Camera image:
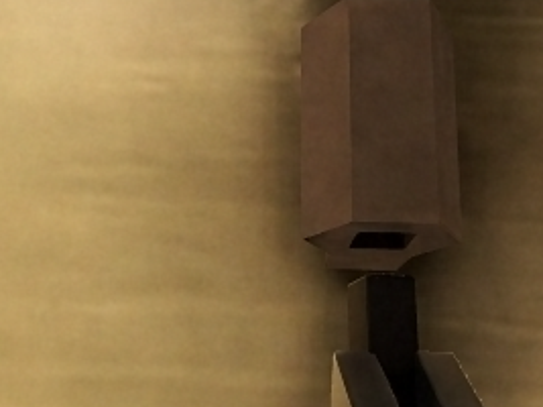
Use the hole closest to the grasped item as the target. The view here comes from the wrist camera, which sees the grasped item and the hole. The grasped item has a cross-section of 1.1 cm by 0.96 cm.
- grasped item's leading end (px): (379, 279)
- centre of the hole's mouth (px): (381, 241)
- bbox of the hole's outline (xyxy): [348, 231, 417, 249]
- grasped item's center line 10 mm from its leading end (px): (382, 332)
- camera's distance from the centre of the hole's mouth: 18.0 cm
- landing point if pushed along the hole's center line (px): (379, 240)

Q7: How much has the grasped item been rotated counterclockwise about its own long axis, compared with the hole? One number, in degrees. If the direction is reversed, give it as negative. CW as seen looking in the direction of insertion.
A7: -13

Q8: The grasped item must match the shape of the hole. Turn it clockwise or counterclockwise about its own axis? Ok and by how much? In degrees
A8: counterclockwise, 13°

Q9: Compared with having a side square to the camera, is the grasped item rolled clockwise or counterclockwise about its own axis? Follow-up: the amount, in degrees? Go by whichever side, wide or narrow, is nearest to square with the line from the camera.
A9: clockwise, 23°

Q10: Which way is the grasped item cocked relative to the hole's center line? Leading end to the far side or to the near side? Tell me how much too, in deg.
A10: near side, 1°

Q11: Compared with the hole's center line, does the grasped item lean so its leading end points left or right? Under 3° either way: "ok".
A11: ok
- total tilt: 1°
